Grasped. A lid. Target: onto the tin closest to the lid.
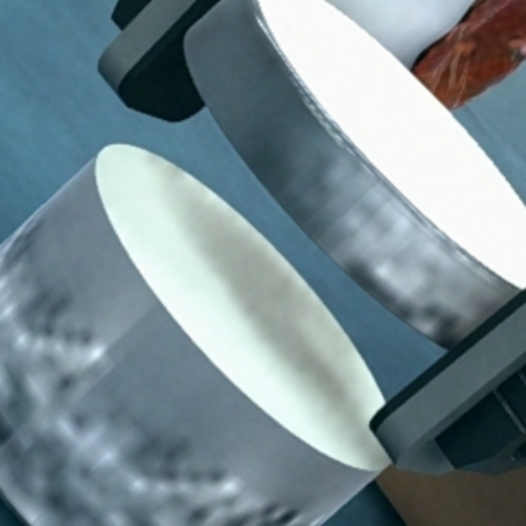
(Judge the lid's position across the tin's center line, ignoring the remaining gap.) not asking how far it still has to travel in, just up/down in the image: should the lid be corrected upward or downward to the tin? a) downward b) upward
a
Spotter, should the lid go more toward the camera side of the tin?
Yes
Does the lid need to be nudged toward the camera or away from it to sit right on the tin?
Toward it
